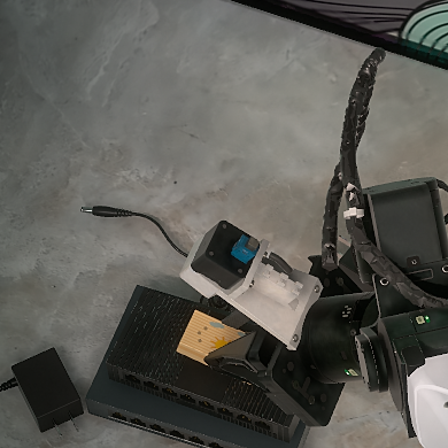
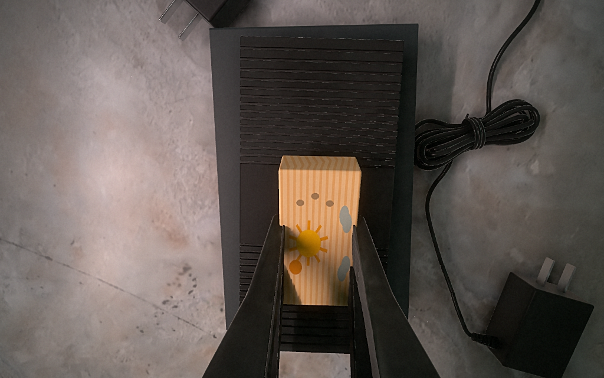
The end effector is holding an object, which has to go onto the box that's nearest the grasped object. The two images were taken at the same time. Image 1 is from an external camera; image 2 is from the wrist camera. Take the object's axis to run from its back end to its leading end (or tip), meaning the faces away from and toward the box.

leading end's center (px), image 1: [221, 351]
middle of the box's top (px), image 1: [215, 355]
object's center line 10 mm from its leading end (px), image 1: [223, 346]
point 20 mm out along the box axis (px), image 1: [213, 342]
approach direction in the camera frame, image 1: [-0.02, 0.53, 0.85]
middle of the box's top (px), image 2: [315, 207]
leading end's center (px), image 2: [316, 222]
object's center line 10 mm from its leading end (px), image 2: [317, 234]
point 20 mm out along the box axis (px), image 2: [316, 218]
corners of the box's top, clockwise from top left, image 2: [239, 34], [405, 39], [381, 356], [238, 350]
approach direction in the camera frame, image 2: [0.02, -0.16, 0.99]
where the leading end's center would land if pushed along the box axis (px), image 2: [316, 217]
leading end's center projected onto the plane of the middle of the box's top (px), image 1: [221, 357]
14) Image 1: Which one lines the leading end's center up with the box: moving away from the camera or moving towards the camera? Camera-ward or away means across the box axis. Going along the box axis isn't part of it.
away
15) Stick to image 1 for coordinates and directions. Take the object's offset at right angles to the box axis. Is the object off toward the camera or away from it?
toward
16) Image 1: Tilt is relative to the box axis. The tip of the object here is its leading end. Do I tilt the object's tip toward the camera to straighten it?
Yes.
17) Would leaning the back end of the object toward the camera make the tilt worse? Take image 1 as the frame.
Yes
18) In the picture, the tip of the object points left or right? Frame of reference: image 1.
left
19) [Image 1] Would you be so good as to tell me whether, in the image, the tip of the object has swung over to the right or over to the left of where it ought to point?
It has swung 12° over to the left.
